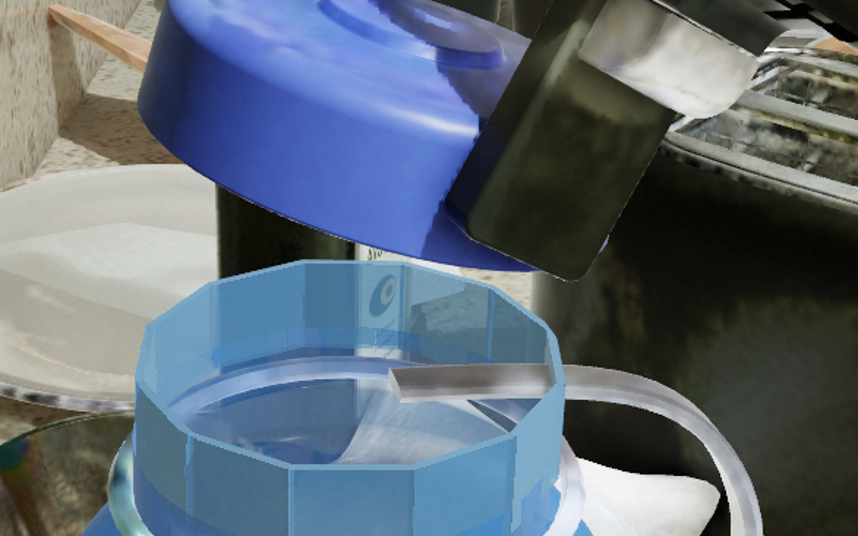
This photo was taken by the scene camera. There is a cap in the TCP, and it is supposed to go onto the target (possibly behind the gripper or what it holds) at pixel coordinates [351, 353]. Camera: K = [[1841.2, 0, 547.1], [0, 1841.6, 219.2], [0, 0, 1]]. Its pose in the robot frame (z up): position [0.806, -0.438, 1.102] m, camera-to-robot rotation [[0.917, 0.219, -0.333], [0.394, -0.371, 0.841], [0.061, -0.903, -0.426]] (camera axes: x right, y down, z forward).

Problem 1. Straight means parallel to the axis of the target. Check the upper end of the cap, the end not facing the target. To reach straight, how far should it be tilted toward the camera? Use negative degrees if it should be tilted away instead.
6.4°
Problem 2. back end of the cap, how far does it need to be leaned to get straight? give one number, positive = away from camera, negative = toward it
-6.4°
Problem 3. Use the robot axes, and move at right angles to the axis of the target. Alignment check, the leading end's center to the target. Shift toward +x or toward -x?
-x
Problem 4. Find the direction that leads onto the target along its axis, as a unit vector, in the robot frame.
[0.00, 0.00, -1.00]
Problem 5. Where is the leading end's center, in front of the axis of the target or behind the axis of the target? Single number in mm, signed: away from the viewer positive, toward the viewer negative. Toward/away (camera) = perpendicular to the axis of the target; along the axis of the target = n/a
-3
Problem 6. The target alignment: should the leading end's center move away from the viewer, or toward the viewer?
Away
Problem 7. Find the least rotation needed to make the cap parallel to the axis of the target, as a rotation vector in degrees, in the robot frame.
[12, -9, 0]
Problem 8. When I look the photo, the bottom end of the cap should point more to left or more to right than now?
right
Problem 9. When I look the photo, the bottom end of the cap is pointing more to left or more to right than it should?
left
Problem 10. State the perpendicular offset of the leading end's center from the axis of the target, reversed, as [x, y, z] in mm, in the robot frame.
[-4.1, 0.9, 0.0]
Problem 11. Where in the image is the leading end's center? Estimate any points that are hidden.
(376, 169)
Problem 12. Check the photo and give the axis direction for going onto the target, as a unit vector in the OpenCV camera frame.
[-0.06, 0.90, 0.43]
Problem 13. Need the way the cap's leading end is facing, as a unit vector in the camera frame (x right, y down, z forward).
[-0.28, 0.92, 0.29]
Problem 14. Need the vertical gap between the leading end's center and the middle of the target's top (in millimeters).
33 mm
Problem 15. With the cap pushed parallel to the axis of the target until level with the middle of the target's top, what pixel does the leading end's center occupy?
(372, 362)
